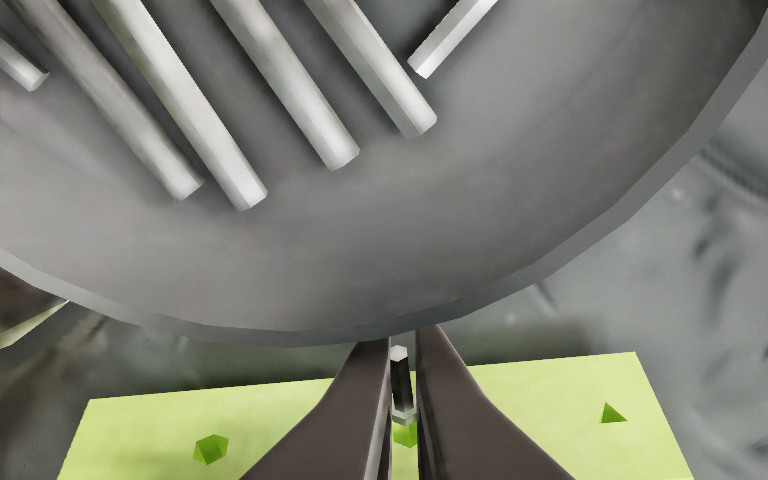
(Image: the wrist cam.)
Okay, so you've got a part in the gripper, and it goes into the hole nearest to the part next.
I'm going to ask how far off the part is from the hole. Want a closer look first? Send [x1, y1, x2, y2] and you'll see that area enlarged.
[310, 280, 510, 480]
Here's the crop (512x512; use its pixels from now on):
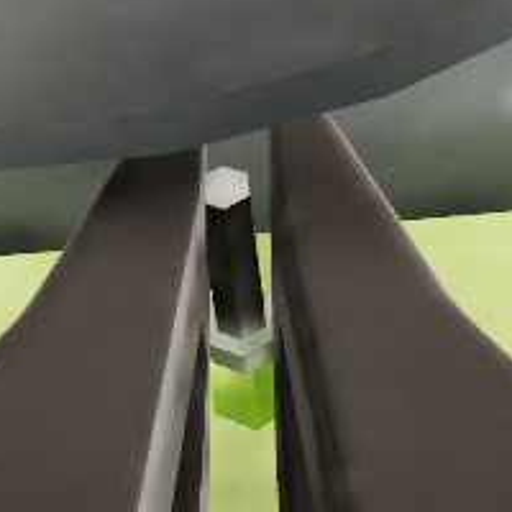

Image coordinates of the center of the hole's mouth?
(253, 390)

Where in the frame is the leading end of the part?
(244, 344)

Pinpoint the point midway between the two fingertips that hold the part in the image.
(238, 161)

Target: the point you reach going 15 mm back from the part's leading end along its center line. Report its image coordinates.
(224, 202)

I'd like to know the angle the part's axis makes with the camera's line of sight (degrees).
38 degrees

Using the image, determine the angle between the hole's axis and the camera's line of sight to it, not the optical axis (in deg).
35 degrees

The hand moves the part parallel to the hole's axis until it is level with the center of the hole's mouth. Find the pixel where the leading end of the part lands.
(253, 424)

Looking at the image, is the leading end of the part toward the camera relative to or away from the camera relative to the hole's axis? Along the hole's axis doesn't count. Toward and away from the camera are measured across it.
toward

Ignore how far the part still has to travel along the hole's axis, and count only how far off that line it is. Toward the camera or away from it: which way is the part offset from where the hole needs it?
Toward
